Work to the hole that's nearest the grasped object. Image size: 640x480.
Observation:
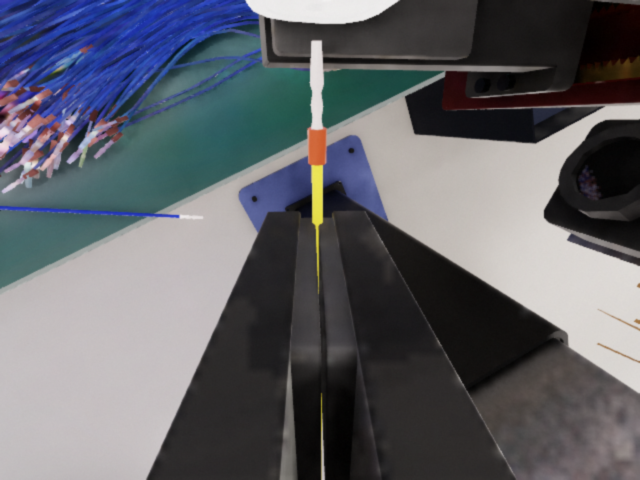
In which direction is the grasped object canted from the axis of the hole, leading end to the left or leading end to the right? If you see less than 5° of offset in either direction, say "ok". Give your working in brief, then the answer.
Leading end at (316, 40)
30 mm back along its center line: (317, 226)
If it were straight, that would be at (319, 237)
The difference has a component of 1.4 px to the left
At about 5.42 px/mm, that's 1.4 / 5.42 = 0.3 mm
Its tail end leans asin(0.3 / 30) = 1° that way, so its leading end points to the right
So: ok
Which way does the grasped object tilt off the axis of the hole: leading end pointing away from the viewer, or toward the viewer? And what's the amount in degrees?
Toward, 10°
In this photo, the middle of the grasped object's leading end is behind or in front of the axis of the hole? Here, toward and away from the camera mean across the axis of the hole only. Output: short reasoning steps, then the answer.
Leading end at (316, 40), hole at (316, 10)
Gap along the axis ≈ 3.5 mm
Pushed straight in, it lands at (316, 11)
Its miss has a component of 1.5 px away from the viewer
Scale that way ≈ 2.33 px/mm
Offset = 1.5 / 2.33 = 0.6 mm
So: Behind
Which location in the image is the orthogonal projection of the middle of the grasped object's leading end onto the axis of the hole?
(316, 39)
